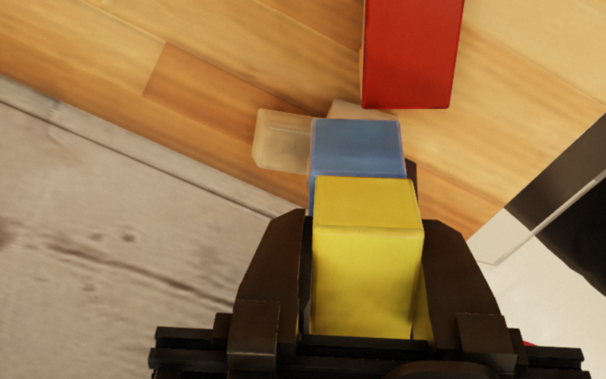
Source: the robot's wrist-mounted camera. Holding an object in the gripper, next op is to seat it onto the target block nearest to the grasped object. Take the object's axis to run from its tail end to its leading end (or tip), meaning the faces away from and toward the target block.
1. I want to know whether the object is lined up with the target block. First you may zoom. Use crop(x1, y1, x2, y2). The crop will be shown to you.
crop(200, 90, 480, 370)
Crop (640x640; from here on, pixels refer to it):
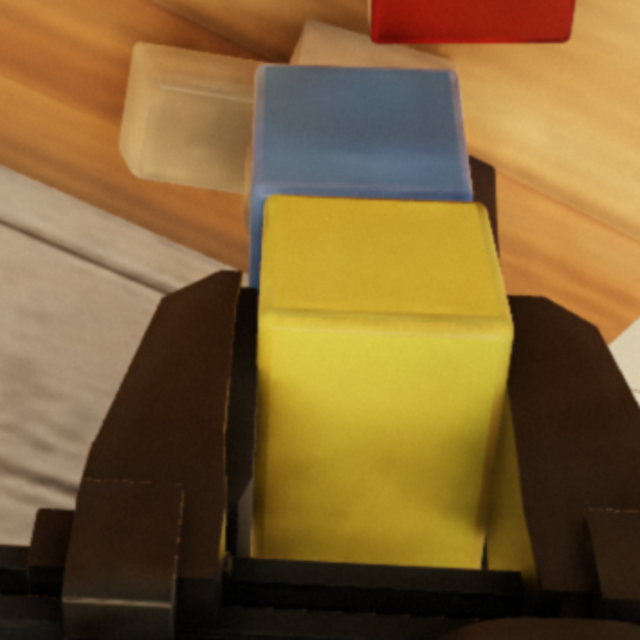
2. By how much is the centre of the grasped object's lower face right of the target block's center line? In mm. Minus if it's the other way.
+2
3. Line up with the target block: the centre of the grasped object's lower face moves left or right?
Left
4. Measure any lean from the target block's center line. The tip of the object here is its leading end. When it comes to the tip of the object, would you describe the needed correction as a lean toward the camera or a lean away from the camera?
Toward
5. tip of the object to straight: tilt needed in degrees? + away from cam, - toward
-10.5°
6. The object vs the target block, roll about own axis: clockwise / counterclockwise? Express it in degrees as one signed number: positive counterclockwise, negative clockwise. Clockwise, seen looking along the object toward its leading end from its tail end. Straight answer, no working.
+0.7
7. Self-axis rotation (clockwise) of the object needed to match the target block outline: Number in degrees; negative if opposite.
+0.7
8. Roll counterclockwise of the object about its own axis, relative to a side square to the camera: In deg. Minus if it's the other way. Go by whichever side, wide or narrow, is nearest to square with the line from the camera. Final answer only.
-6.0
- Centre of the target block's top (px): (347, 357)
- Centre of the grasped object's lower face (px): (360, 384)
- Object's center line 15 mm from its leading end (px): (364, 455)
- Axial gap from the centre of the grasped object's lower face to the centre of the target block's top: 5 mm
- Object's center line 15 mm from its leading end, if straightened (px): (364, 470)
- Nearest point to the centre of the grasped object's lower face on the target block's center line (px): (348, 386)
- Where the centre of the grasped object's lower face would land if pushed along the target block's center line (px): (359, 355)
